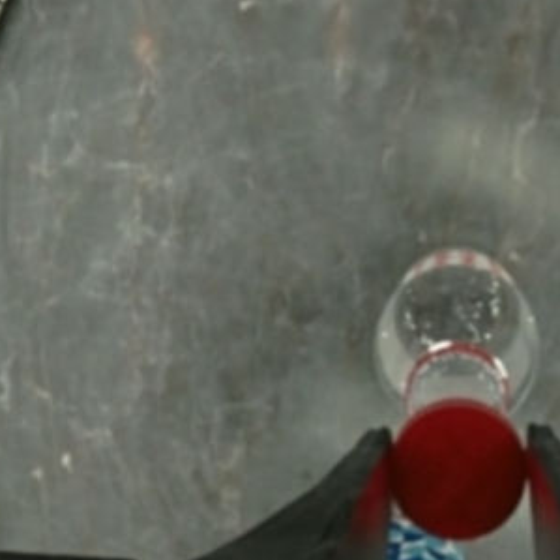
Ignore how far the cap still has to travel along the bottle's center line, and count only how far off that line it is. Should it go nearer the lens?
Yes
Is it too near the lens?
No
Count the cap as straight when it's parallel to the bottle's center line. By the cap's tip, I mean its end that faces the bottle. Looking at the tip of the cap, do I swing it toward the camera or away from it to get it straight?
Toward
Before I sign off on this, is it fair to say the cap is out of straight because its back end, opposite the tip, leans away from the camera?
No
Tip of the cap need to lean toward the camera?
Yes
